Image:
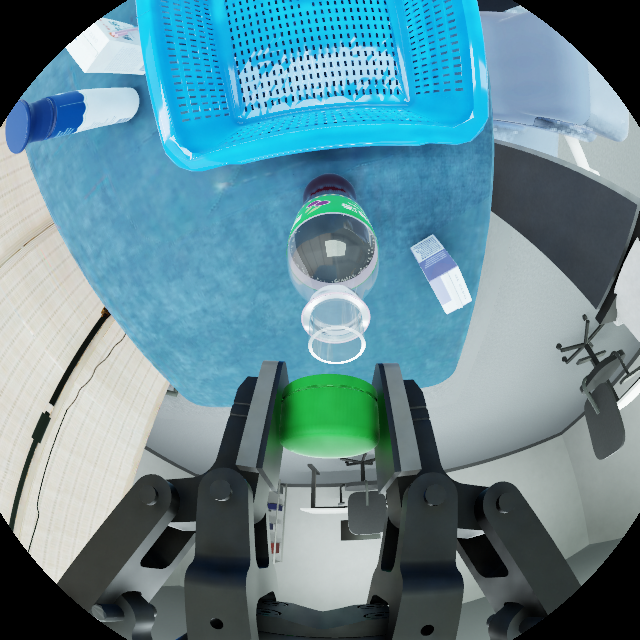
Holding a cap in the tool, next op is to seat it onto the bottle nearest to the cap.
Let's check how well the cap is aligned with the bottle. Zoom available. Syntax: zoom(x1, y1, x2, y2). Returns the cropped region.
zoom(210, 240, 470, 500)
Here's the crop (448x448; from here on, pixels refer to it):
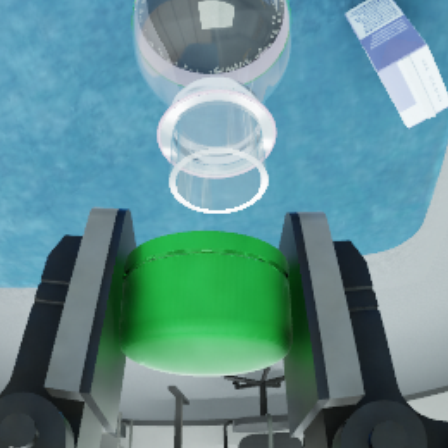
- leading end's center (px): (206, 272)
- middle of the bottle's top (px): (218, 183)
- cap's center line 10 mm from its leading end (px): (205, 321)
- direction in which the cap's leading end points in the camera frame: [0.03, -0.72, 0.69]
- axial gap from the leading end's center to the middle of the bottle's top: 0.0313 m
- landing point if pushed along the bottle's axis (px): (205, 154)
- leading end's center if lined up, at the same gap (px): (222, 296)
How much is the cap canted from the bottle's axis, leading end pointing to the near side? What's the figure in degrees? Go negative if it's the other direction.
+3.2
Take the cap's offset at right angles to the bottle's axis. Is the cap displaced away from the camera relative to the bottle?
No
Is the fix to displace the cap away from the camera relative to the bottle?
Yes
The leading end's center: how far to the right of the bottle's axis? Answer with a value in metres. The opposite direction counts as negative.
-0.0030
